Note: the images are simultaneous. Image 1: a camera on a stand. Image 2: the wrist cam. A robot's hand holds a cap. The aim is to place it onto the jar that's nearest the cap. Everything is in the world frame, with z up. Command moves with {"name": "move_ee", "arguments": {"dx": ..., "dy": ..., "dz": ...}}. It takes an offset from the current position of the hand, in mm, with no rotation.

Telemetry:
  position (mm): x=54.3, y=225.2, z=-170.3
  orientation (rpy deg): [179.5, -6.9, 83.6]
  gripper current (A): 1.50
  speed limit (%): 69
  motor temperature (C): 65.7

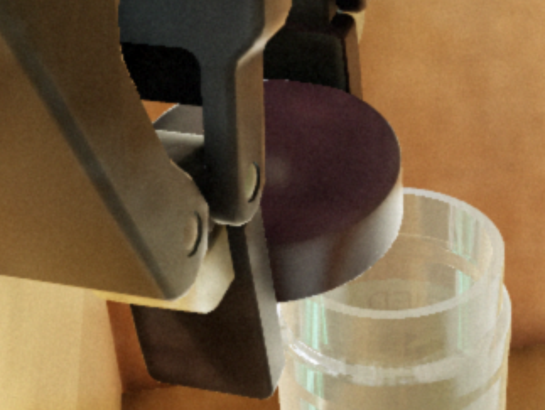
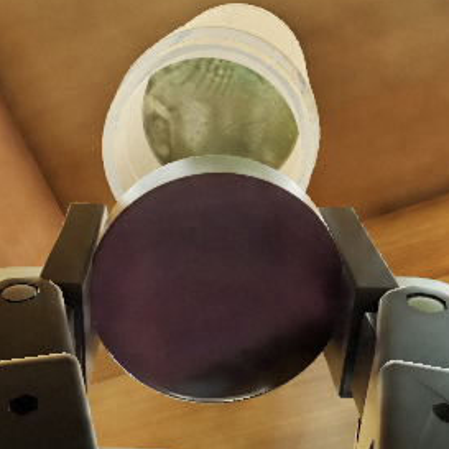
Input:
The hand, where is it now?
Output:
x=54.3, y=225.2, z=-170.3
